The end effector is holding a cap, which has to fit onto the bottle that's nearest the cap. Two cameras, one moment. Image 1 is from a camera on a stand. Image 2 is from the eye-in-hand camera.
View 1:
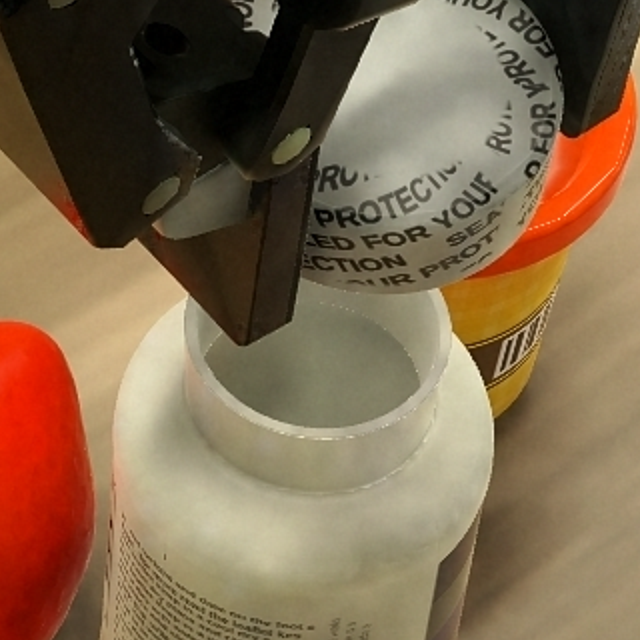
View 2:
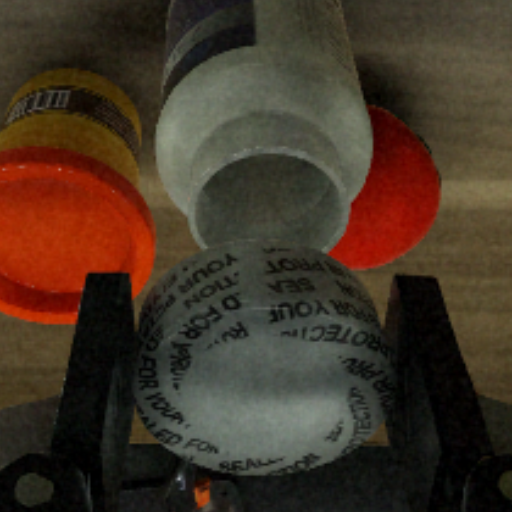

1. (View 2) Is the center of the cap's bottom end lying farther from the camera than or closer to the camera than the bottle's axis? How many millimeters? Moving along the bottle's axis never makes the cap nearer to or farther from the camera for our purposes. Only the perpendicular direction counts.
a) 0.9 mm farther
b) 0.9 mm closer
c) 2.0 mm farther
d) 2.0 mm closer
d
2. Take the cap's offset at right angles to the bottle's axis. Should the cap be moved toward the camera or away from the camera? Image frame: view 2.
away from the camera
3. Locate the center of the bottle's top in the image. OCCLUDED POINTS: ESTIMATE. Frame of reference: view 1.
(318,327)
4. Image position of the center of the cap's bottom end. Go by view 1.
(374,161)
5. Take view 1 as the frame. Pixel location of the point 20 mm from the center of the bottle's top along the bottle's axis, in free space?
(332,226)
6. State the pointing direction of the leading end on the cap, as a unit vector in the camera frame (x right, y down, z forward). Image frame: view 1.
[-0.14, 0.52, 0.84]
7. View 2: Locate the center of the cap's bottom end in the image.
(255,323)
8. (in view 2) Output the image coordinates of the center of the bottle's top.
(268,215)
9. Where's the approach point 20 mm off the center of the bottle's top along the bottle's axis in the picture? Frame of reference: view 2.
(273,285)
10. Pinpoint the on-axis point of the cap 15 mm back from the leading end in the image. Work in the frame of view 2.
(260,392)
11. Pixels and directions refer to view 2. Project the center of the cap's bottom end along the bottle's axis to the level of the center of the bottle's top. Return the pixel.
(249,208)
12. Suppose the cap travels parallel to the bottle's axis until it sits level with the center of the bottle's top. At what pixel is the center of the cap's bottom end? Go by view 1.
(351,320)
